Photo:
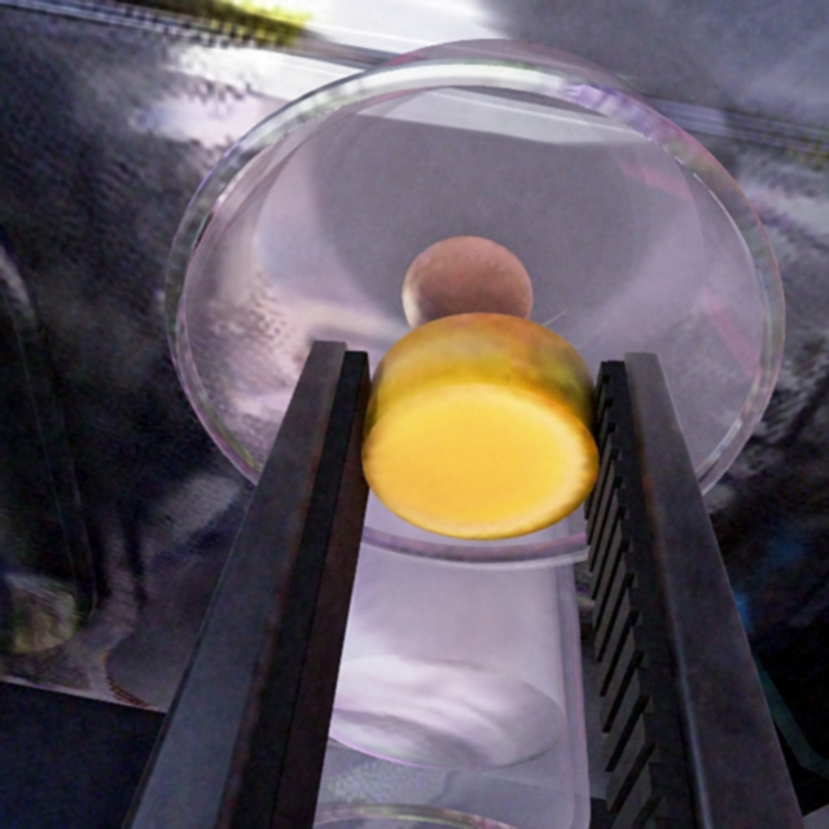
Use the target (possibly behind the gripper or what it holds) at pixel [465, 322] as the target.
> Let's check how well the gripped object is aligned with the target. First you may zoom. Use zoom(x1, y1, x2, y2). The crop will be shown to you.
zoom(280, 90, 730, 540)
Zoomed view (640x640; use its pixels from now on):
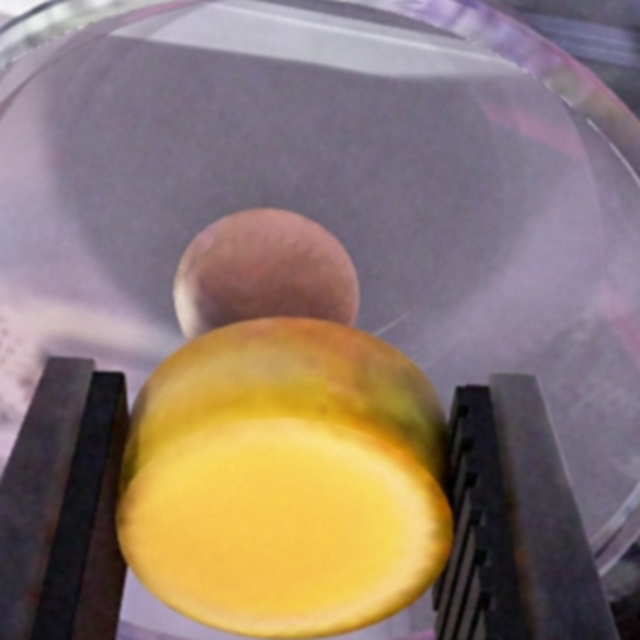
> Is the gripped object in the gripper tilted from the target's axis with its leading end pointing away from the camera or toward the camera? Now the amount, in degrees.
1.8° toward
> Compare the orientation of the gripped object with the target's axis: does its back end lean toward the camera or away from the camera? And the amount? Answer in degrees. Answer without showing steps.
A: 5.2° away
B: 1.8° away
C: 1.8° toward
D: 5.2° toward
B
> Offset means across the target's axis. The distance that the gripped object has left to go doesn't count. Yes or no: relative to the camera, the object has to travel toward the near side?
No
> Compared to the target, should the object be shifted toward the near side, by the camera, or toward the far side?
Toward the far side, 8 mm.
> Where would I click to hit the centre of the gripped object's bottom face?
(285, 437)
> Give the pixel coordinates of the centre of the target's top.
(264, 330)
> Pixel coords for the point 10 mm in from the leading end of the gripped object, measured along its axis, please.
(280, 508)
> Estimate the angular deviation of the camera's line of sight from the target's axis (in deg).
35.2
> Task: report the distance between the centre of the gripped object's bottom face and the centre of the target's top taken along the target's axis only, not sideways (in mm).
29
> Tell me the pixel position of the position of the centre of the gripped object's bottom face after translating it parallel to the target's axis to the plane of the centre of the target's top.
(297, 282)
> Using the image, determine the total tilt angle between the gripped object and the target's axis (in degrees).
1.8
